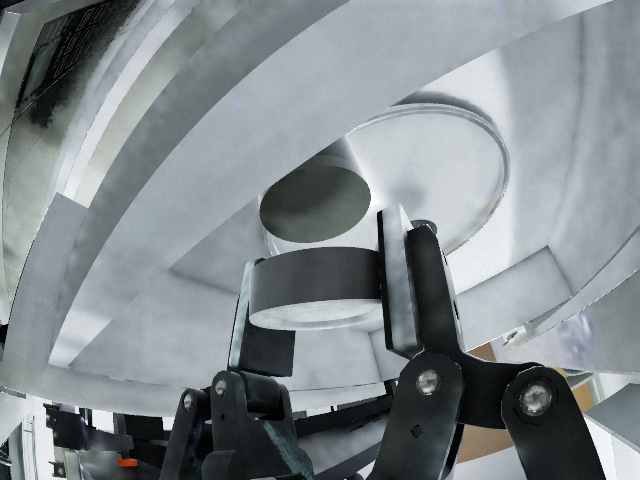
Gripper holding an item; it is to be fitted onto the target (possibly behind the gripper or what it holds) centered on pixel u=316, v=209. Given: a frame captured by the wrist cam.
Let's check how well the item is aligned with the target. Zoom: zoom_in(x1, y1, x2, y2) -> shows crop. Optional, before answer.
zoom_in(200, 50, 470, 320)
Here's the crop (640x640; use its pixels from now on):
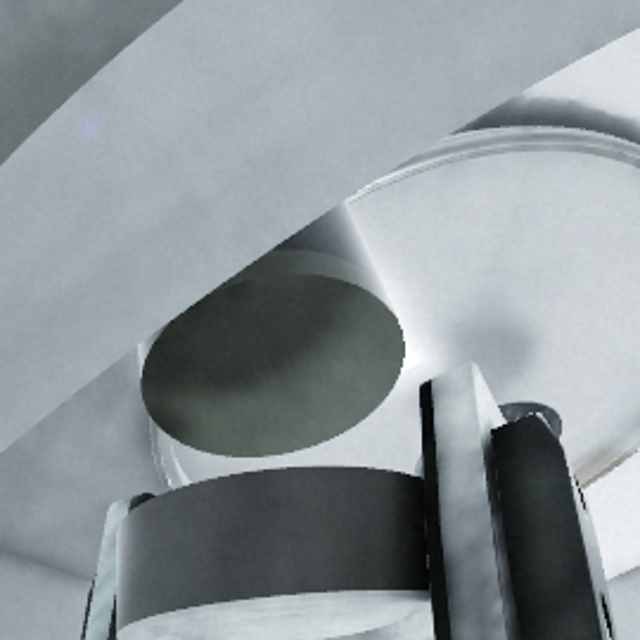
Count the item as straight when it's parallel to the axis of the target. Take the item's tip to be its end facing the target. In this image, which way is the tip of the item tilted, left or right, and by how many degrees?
Right, 7 degrees
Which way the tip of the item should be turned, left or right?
It should be turned to the left.
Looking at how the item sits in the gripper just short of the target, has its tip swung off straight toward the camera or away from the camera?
Its tip has swung 9° toward the camera.
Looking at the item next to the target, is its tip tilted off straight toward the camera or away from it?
Its tip is tilted off toward the camera.
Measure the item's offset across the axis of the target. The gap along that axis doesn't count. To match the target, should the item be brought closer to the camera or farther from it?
Farther
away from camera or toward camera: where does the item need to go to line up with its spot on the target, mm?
away from camera, 4.4 mm
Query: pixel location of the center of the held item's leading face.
(287,534)
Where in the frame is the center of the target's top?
(276,379)
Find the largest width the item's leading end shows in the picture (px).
337
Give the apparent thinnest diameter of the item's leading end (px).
108
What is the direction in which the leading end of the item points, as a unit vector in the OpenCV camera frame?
[-0.08, -0.90, 0.43]
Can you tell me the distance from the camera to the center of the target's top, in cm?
9.9 cm
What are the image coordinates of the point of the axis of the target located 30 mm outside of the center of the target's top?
(319,557)
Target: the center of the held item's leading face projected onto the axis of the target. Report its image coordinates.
(315,544)
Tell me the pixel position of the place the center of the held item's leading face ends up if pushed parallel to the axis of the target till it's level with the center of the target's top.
(250,364)
